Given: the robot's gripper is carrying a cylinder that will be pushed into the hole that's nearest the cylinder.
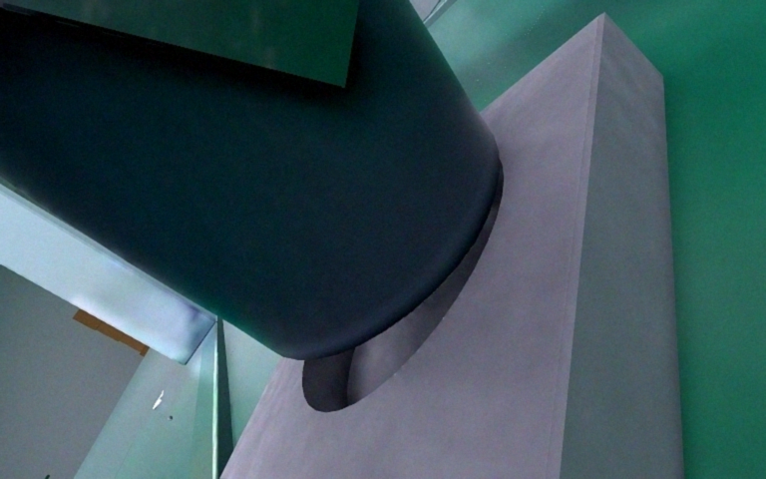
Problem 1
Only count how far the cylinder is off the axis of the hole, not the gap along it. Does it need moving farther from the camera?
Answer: No.

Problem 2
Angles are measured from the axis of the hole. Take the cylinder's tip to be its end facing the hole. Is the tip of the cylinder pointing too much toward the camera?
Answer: No

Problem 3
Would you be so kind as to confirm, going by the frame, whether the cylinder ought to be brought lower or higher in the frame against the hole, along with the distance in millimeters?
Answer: Lower, 5 mm

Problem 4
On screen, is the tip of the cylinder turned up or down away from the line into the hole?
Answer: down

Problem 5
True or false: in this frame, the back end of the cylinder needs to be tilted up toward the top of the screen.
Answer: False
